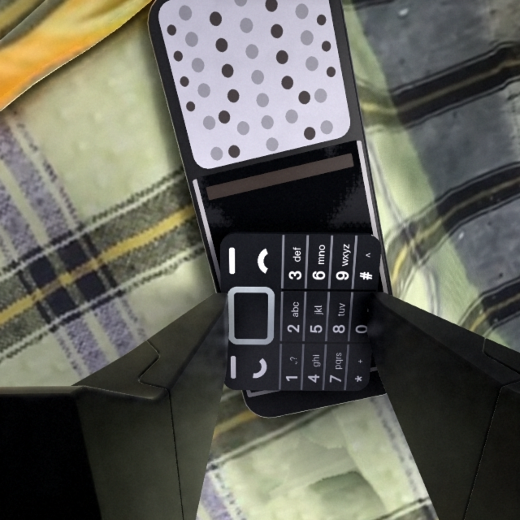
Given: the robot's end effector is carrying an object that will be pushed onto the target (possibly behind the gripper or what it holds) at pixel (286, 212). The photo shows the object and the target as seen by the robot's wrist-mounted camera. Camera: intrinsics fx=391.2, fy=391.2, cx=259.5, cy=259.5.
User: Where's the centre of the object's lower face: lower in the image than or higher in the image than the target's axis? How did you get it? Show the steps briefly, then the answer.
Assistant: Leading end at (297, 312), target at (286, 212)
Gap along the axis ≈ 2.9 mm
Pushed straight on, it lands at (296, 309)
Its miss has a component of 97.6 px toward the bottom of the picture
Scale that way ≈ 3.5 px/mm
Offset = 97.6 / 3.5 = 27.9 mm
Final answer: Lower

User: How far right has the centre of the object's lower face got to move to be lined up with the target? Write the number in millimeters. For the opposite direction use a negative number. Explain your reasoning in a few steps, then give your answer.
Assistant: Leading end at (297, 312), target at (286, 212)
Gap along the axis ≈ 2.9 mm
Pushed straight on, it lands at (296, 309)
Its miss has a component of 11.7 px right
Scale that way ≈ 3.57 px/mm
Offset = 11.7 / 3.57 = 3.3 mm
Final answer: -3.3

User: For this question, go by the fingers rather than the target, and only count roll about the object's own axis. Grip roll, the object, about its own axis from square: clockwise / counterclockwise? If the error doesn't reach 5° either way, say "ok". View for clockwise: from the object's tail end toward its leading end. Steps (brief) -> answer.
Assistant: Across its leading end, its midline runs from (222, 312) to (372, 313)
Square in the fingers, that would run from (222, 313) to (372, 312)
So it's rolled about 1° clockwise
Final answer: ok

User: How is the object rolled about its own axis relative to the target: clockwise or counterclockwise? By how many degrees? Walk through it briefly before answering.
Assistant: Across its leading end, its midline runs from (222, 312) to (372, 313)
Matched to the target, that would run from (224, 328) to (371, 296)
So it's rolled about 14° clockwise
Final answer: Clockwise, 14°

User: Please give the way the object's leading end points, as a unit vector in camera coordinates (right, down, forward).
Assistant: [0.00, -0.27, 0.96]
